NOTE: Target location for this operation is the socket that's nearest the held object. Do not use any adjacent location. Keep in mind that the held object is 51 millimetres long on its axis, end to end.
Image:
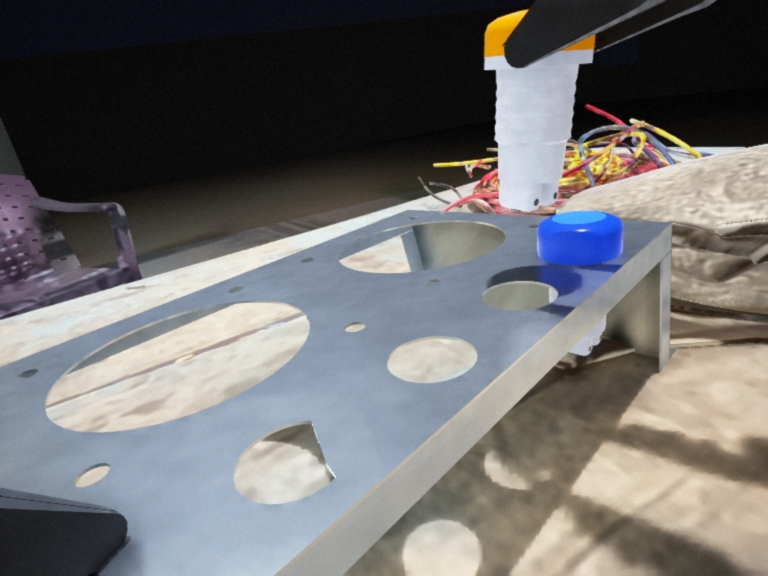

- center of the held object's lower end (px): (527, 206)
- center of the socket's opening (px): (518, 294)
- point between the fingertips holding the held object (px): (528, 53)
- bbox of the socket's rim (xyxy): [481, 280, 557, 310]
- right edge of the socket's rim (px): (558, 293)
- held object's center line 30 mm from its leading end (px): (534, 97)
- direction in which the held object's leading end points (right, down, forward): [0.06, 0.91, 0.41]
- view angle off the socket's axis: 67 degrees
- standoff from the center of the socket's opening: 23.0 mm
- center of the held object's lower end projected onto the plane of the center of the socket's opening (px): (530, 278)

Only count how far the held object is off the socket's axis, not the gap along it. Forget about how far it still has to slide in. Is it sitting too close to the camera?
No

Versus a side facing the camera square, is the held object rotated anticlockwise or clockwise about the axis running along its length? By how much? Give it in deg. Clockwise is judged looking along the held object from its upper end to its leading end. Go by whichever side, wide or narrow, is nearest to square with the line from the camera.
clockwise, 35 degrees

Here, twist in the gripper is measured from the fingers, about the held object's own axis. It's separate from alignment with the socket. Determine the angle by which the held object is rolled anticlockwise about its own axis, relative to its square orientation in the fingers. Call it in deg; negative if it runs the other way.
-11

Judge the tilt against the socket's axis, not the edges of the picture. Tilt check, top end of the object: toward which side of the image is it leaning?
Right
